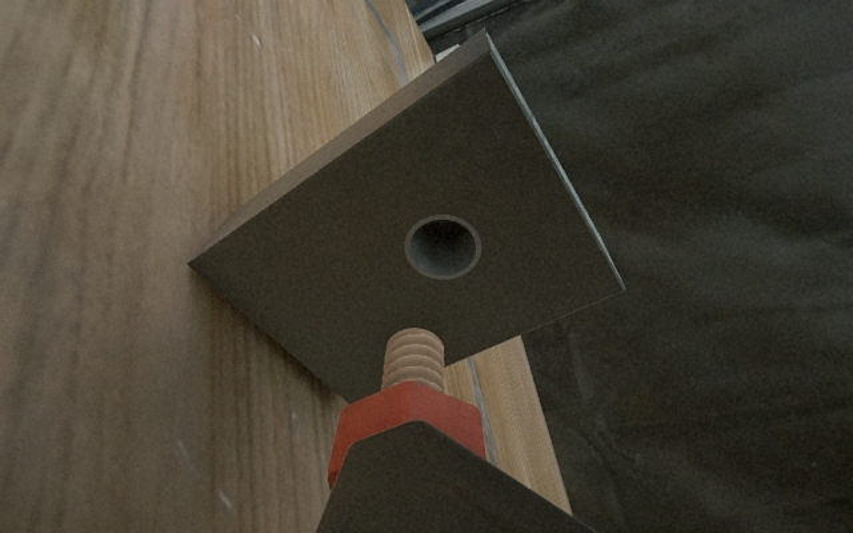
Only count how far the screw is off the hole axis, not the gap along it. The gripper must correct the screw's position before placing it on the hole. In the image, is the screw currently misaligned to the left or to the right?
To the left

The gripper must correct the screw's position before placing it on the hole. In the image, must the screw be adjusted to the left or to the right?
To the right

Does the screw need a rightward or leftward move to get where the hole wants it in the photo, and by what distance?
Rightward, 4.6 mm

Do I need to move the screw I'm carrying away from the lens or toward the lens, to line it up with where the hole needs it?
I need to move it toward the lens.

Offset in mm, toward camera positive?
-4.1 mm

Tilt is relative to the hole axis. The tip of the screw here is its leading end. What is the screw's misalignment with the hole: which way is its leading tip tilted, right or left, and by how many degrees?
Left, 3 degrees

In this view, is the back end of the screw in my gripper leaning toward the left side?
No

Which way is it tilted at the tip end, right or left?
left

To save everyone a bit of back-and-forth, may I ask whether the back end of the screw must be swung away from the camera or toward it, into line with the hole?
Away
